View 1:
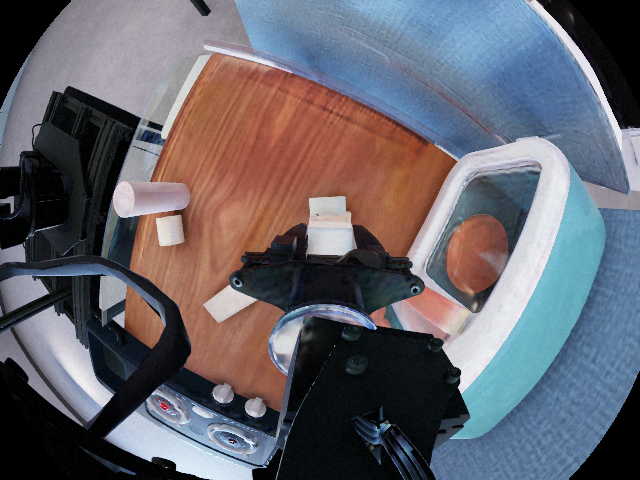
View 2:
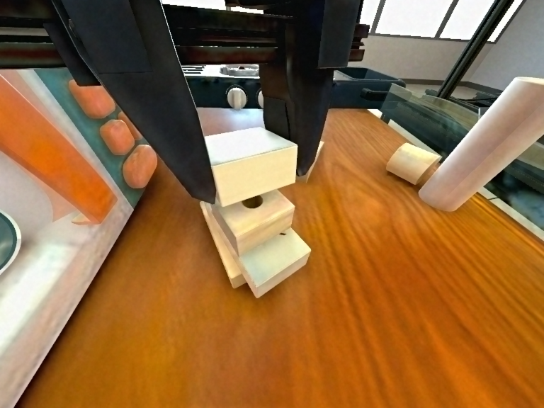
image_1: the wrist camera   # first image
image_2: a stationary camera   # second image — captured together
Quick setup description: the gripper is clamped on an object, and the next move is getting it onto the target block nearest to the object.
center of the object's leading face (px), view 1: x=329, y=240
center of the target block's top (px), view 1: x=329, y=234
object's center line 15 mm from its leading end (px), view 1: x=329, y=247
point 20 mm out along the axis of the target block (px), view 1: x=329, y=239
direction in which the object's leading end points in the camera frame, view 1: [0.04, -0.33, 0.94]
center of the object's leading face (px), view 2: x=246, y=177
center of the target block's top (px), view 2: x=250, y=200
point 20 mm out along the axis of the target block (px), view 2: x=248, y=162
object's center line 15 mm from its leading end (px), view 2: x=241, y=142
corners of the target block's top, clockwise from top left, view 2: x=206, y=194, x=261, y=173, x=296, y=206, x=235, y=237
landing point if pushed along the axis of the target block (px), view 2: x=247, y=196
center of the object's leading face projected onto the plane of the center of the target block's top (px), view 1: x=329, y=238
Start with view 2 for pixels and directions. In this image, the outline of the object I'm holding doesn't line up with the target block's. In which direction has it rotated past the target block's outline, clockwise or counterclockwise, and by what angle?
Clockwise, 6°.
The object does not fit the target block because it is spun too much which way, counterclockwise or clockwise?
clockwise
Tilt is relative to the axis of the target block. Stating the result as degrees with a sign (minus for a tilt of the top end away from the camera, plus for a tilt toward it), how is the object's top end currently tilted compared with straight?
-8°
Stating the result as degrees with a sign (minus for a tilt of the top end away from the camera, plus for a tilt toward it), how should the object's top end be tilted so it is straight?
+8°
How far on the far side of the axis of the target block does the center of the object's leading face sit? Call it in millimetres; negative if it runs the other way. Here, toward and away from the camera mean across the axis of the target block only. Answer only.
2.4
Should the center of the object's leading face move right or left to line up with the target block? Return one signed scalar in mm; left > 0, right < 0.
-1.3
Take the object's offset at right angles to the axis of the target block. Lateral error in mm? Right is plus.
-1.3 mm
